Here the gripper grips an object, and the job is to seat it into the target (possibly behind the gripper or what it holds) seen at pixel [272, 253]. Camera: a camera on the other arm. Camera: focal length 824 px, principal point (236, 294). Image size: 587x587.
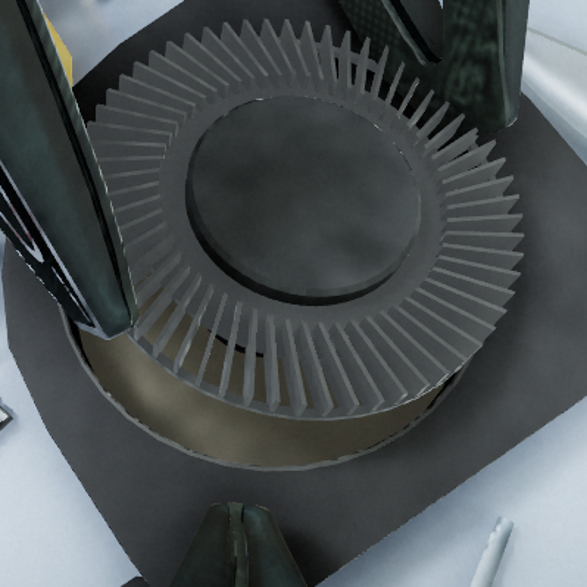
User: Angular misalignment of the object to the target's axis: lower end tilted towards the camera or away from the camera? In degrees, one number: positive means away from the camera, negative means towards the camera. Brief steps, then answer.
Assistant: Lower end at (298, 208)
10 mm back along its center line: (315, 165)
If it were straight, that would be at (303, 169)
The difference has a component of 6.3 px away from the camera
At about 6.97 px/mm, that's 6.3 / 6.97 = 0.9 mm
Its top leans asin(0.9 / 10) = 5° that way, so its lower end points towards the camera
Answer: -5
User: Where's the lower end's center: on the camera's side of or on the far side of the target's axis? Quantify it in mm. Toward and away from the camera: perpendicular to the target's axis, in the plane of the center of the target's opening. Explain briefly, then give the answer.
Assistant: Lower end at (298, 208), target at (272, 253)
Gap along the axis ≈ 8.1 mm
Pushed straight in, it lands at (294, 236)
Its miss has a component of 19.4 px away from the camera
Scale that way ≈ 6.29 px/mm
Offset = 19.4 / 6.29 = 3.1 mm
Answer: Far side, 3.1 mm
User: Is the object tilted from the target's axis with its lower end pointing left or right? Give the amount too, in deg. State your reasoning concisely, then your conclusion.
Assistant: Lower end at (298, 208)
10 mm back along its center line: (315, 165)
If it were straight, that would be at (303, 169)
The difference has a component of 11.1 px right
At about 8.12 px/mm, that's 11.1 / 8.12 = 1.4 mm
Its top leans asin(1.4 / 10) = 8° that way, so its lower end points left
Answer: Left, 8°
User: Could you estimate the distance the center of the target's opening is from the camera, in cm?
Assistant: 11.7 cm
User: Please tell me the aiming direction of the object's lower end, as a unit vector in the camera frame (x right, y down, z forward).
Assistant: [-0.15, 0.45, 0.88]
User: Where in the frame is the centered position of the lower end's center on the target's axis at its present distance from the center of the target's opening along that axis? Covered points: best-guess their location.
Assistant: (275, 226)
